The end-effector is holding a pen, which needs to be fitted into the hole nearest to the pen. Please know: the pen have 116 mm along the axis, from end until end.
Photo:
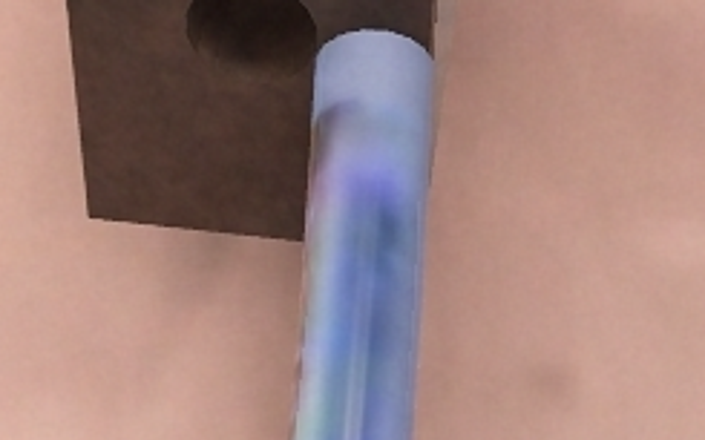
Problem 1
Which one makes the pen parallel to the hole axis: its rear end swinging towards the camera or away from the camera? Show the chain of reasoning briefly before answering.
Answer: If it were straight, the pen would be seen about 41° from end-on
It's seen about 54° from end-on
Its rear end leans 54 - 41 = 13° away from the camera, so its leading end points towards the camera
Answer: towards
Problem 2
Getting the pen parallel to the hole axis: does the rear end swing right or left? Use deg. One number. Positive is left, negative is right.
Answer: +6
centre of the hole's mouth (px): [251, 32]
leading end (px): [374, 66]
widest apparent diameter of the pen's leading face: 118 px
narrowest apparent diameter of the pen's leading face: 71 px
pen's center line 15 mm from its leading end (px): [363, 271]
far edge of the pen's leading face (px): [364, 100]
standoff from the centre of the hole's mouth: 1.2 mm
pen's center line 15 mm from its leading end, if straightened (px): [345, 234]
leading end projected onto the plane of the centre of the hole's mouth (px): [376, 53]
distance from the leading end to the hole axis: 8.1 mm
